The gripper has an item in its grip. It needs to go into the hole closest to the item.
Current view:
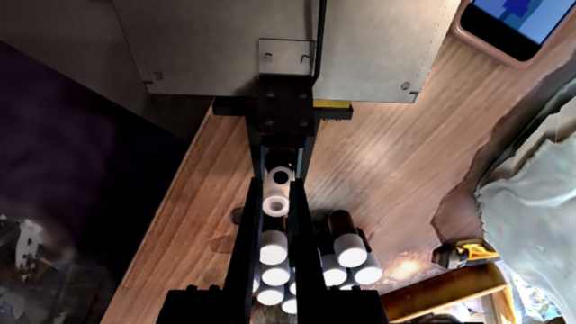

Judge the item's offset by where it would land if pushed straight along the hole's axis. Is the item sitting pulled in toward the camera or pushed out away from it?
Pulled in toward the camera, 2.5 mm.
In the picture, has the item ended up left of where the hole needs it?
Yes
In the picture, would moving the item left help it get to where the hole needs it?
No
